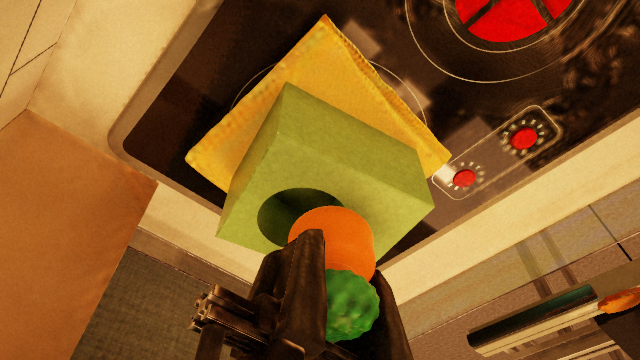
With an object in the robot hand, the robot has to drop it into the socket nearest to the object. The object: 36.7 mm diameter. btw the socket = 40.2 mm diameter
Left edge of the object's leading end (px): (292, 231)
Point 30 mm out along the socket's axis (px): (299, 279)
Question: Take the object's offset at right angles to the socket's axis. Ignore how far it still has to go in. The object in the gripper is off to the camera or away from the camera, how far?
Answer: Away from the camera, 4.7 mm.
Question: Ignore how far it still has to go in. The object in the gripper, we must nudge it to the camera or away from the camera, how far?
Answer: To the camera, 4.7 mm.
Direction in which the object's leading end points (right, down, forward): [0.00, -0.63, 0.78]
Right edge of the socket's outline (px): (349, 223)
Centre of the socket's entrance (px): (303, 222)
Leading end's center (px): (330, 231)
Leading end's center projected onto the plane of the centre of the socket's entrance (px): (330, 230)
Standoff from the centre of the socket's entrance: 1.0 mm
